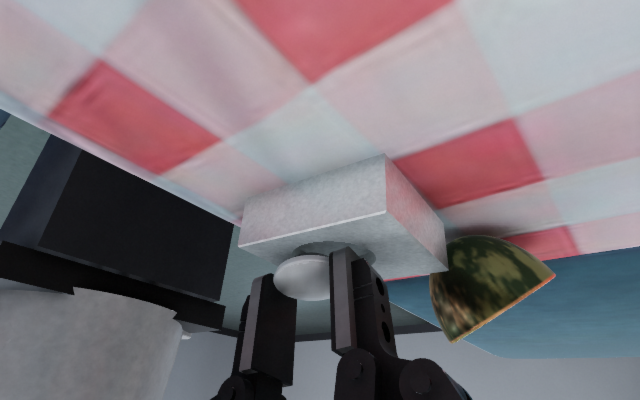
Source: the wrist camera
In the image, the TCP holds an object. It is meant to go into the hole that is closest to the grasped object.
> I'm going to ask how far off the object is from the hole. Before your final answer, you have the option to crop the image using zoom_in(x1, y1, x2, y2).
zoom_in(190, 190, 390, 390)
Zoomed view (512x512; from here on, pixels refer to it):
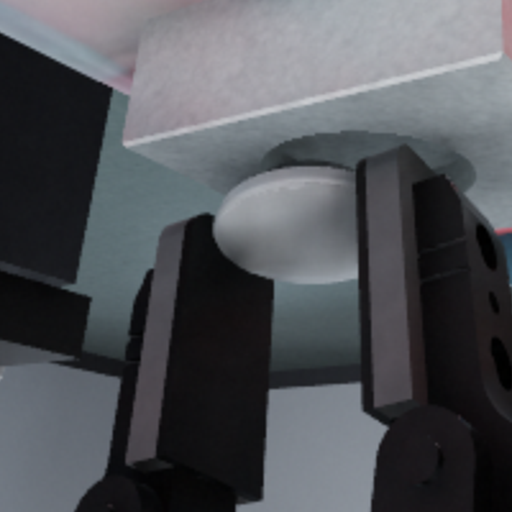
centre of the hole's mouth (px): (367, 174)
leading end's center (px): (311, 194)
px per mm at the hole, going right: 6.5
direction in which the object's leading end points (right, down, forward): [0.00, -0.73, 0.68]
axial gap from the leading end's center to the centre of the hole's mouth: 2.5 mm
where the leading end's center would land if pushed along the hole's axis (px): (312, 179)
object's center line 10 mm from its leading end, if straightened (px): (306, 257)
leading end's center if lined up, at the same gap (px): (366, 190)
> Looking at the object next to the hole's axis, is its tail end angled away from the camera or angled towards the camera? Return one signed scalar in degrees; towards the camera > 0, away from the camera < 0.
13
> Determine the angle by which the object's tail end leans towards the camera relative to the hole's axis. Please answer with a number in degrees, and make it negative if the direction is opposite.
13
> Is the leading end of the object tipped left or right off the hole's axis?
left
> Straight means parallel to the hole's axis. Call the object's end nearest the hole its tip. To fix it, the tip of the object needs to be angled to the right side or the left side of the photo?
It needs to be angled to the right side.
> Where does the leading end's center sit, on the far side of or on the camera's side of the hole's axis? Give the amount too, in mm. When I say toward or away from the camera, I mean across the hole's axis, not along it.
3.9 mm to the far side
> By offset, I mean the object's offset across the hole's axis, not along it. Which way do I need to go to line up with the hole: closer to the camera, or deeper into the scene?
Closer to the camera.
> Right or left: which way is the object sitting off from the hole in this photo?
left
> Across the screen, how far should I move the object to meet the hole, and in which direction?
8.6 mm to the right
